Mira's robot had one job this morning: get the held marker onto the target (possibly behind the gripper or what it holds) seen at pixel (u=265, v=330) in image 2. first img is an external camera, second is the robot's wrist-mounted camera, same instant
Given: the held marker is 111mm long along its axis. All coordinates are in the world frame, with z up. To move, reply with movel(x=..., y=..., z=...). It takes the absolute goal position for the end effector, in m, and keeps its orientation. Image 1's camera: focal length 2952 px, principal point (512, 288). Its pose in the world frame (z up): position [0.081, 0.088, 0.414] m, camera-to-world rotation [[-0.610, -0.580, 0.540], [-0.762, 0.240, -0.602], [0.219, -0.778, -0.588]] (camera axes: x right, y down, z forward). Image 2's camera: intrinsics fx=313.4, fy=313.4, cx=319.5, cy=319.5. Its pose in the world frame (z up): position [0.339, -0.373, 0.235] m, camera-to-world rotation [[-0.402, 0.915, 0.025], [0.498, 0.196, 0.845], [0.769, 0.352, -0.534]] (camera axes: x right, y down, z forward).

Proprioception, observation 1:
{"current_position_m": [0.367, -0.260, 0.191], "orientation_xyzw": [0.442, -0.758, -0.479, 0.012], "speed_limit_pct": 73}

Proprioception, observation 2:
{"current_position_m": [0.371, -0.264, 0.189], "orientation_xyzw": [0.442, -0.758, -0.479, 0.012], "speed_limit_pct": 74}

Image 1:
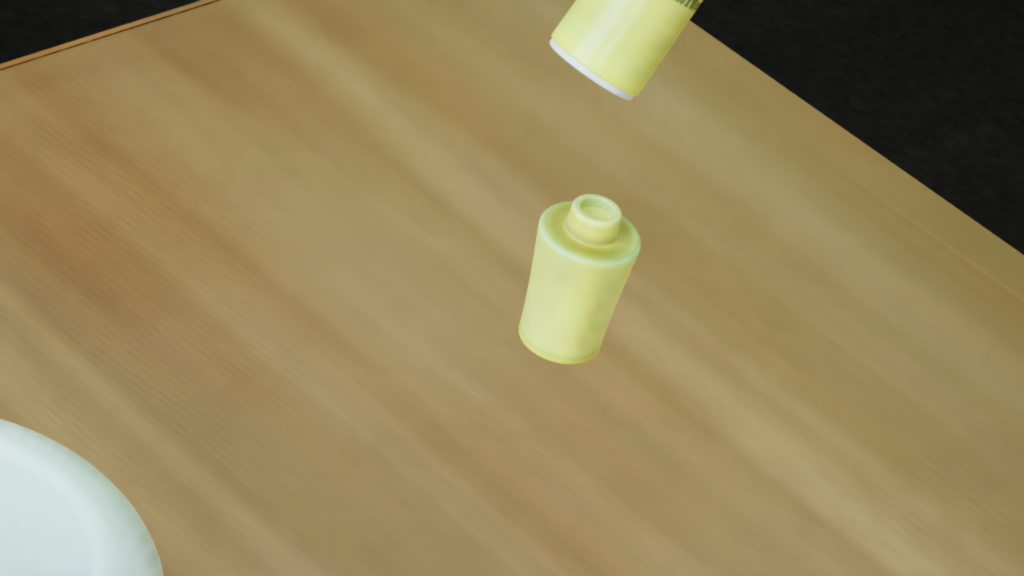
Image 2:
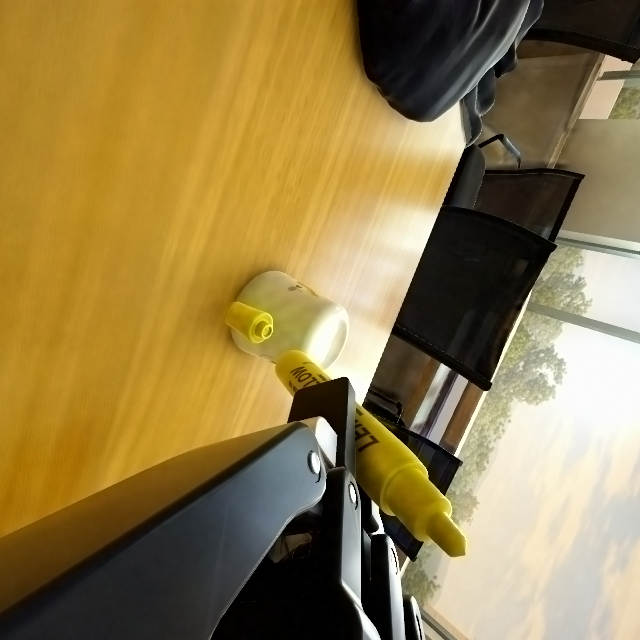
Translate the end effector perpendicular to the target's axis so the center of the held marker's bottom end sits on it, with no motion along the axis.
movel(x=0.361, y=-0.265, z=0.189)
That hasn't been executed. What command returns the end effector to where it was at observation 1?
movel(x=0.367, y=-0.260, z=0.191)
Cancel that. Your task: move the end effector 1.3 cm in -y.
movel(x=0.371, y=-0.277, z=0.189)
